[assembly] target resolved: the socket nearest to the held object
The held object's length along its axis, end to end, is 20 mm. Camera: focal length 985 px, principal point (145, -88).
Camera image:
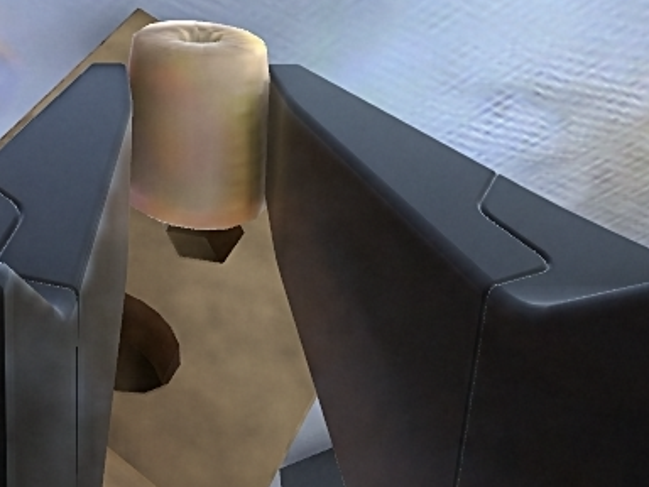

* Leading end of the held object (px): (191, 200)
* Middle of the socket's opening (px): (117, 338)
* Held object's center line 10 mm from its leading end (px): (195, 118)
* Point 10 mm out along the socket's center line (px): (131, 301)
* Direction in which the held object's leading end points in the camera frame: [-0.03, 0.97, 0.26]
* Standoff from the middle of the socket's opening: 33 mm
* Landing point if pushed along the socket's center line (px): (136, 339)
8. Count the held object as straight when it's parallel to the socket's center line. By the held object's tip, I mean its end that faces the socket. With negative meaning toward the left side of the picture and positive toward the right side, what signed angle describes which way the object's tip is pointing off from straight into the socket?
+16°
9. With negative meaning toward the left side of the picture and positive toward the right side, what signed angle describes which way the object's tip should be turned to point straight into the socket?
-16°
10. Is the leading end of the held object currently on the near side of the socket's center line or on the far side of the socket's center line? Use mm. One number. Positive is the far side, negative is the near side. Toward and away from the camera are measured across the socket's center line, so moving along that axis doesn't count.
1
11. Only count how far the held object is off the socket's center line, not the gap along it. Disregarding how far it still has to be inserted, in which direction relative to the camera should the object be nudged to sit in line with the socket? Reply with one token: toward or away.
toward
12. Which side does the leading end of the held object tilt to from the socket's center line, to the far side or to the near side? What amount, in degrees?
22 degrees to the near side
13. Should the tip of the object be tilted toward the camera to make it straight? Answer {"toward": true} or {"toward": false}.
{"toward": false}
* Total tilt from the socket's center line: 27 degrees
